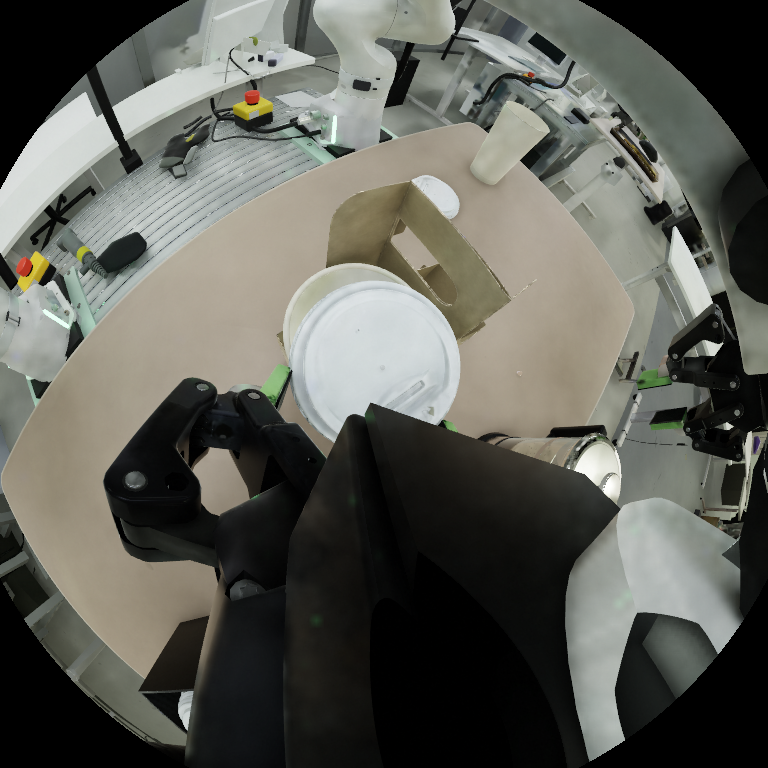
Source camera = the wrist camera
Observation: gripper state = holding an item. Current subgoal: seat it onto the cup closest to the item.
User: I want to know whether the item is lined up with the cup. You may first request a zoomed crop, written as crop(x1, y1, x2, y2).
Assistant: crop(130, 190, 550, 610)
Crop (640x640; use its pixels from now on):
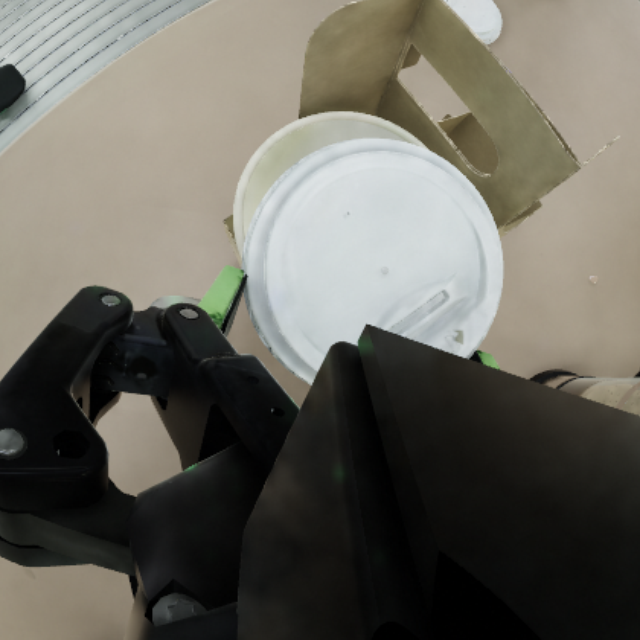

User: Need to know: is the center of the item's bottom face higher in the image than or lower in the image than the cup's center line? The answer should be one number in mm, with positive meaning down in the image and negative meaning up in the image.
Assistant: 23.9

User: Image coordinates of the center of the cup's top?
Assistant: [353, 212]

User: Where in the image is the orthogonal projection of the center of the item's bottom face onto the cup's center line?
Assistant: [358, 203]

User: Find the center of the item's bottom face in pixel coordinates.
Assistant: [377, 270]

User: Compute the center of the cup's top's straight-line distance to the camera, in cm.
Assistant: 17.0 cm

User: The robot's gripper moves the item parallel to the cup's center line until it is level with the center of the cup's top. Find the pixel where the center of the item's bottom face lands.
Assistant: [371, 275]

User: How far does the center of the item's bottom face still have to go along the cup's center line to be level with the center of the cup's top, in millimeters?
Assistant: 10.1 mm

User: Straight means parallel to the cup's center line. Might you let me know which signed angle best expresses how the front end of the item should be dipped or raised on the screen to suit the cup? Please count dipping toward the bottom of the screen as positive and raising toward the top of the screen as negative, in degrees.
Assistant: +12°

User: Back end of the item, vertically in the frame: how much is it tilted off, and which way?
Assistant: 12°, down

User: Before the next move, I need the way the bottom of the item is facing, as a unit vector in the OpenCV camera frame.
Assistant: [-0.23, -0.06, 0.97]
